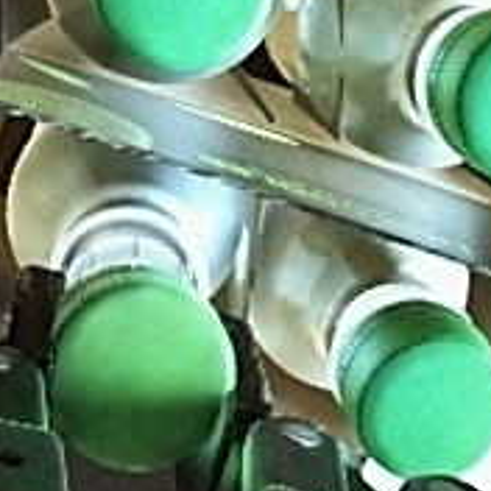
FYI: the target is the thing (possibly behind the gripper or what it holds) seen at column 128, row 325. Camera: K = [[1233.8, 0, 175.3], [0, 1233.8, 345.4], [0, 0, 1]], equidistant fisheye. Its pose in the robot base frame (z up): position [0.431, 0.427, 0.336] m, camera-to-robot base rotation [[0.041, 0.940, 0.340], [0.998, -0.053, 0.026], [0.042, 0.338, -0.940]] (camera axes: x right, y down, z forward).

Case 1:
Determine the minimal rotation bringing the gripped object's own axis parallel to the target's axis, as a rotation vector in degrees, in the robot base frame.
[4, 8, 0]
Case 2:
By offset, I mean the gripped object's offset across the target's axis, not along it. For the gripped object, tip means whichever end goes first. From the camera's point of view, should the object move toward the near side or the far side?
Toward the near side.
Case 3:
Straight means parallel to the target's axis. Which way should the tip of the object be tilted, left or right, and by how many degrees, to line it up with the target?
Right, 4 degrees
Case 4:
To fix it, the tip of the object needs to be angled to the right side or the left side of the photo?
It needs to be angled to the right side.
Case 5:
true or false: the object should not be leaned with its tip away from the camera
true
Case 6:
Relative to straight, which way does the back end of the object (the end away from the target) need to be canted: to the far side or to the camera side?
Far side
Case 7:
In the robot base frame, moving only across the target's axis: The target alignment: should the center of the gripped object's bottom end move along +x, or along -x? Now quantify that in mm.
-x, 1.5 mm
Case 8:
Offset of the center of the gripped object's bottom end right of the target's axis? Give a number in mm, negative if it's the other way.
0.4
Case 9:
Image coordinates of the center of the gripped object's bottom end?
(131, 352)
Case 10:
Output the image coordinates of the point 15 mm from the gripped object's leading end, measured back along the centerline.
(138, 376)
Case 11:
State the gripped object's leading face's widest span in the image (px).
182 px
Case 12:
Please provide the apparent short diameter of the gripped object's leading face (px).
176 px
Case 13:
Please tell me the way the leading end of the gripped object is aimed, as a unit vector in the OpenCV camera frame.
[-0.10, -0.20, 0.97]
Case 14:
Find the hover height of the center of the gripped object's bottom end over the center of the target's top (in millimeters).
7.8 mm
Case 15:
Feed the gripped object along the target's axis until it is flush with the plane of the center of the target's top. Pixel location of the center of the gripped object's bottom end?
(130, 334)
